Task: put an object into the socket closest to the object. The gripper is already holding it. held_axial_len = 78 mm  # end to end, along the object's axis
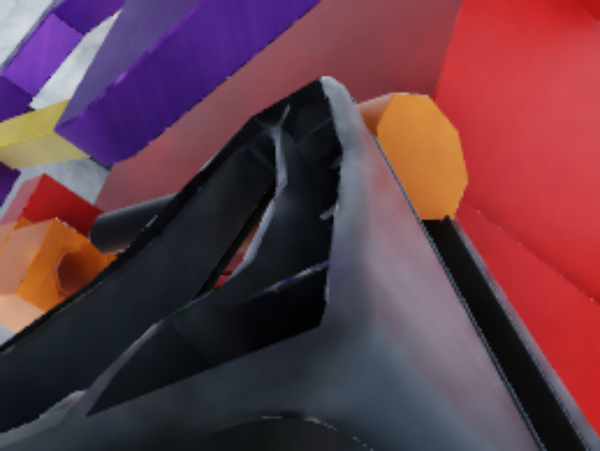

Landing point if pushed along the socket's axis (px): x=74, y=242

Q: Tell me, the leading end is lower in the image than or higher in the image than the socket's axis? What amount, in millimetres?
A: Higher, 5.9 mm
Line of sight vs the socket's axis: 24°
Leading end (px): x=96, y=236
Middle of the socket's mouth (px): x=80, y=272
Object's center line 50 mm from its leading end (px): x=269, y=193
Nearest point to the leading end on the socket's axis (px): x=103, y=268

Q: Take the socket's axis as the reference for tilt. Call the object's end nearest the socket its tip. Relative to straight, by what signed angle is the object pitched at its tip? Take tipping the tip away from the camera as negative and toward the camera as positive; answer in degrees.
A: +4°

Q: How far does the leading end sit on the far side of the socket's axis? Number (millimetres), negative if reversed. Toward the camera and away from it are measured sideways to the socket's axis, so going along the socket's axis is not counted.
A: -0.3

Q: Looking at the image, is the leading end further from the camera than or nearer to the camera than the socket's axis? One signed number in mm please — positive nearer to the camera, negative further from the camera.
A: 0.3
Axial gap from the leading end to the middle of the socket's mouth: 10.1 mm
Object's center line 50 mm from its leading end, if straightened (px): x=248, y=199
